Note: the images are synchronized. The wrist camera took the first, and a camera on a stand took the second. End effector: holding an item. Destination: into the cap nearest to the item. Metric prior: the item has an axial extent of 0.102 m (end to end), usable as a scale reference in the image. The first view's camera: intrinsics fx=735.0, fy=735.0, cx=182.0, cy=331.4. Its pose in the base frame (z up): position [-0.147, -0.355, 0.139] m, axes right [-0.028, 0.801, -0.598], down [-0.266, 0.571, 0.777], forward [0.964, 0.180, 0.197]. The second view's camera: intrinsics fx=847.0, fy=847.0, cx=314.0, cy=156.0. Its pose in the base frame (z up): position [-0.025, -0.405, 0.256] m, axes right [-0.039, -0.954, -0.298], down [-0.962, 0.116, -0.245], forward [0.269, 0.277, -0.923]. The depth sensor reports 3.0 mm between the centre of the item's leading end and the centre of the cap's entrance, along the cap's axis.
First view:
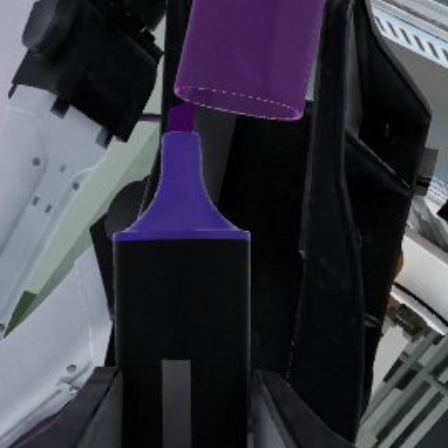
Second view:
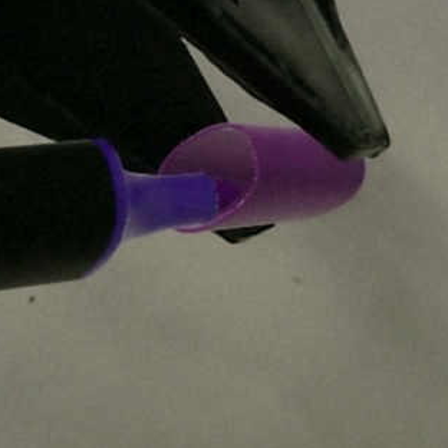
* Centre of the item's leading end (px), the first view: (181, 101)
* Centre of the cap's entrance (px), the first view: (237, 104)
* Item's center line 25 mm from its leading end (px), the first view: (182, 228)
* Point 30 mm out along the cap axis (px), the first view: (207, 247)
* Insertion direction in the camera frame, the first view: [0.20, -0.98, -0.08]
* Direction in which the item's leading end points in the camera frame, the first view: [-0.01, -1.00, -0.07]
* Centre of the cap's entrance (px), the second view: (203, 179)
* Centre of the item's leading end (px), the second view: (241, 194)
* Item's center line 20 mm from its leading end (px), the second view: (126, 207)
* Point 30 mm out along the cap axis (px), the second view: (49, 183)
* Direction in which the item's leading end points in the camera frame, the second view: [0.78, -0.07, 0.62]
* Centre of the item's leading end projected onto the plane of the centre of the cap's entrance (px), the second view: (254, 193)
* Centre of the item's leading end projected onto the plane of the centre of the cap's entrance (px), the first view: (184, 86)

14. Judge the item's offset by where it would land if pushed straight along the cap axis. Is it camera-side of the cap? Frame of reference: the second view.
Yes.

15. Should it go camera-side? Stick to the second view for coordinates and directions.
No.

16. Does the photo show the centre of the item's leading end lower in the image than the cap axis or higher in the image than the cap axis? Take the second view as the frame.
Lower

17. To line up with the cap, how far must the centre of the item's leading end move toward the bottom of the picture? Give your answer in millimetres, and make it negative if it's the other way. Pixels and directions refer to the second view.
-3

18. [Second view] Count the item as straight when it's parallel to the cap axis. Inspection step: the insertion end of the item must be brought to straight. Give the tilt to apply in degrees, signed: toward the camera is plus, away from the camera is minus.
-12°

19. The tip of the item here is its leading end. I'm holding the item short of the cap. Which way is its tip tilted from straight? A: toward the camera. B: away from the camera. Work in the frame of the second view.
A

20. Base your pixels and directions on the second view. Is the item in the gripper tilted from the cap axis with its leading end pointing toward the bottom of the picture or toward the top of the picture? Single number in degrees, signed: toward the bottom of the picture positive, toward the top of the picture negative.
-3

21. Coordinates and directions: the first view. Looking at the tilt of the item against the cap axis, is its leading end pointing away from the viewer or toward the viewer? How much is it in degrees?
1° away

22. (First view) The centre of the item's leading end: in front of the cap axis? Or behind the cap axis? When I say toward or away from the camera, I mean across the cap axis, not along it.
In front

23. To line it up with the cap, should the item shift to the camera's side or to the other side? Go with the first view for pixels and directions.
the other side
